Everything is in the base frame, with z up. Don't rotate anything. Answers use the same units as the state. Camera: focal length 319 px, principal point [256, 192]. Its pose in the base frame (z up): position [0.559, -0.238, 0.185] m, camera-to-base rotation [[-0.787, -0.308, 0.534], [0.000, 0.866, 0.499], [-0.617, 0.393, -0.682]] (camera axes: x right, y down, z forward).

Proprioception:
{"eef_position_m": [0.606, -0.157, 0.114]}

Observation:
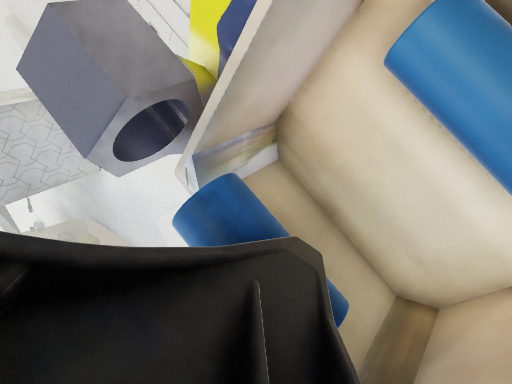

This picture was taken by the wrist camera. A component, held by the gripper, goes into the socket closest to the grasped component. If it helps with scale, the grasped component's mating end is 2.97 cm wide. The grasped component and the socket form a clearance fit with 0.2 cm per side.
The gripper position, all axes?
[0.606, -0.157, 0.114]

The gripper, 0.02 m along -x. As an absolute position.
[0.586, -0.157, 0.114]

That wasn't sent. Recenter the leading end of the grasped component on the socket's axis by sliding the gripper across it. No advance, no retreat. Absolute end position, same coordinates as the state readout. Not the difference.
[0.606, -0.156, 0.112]
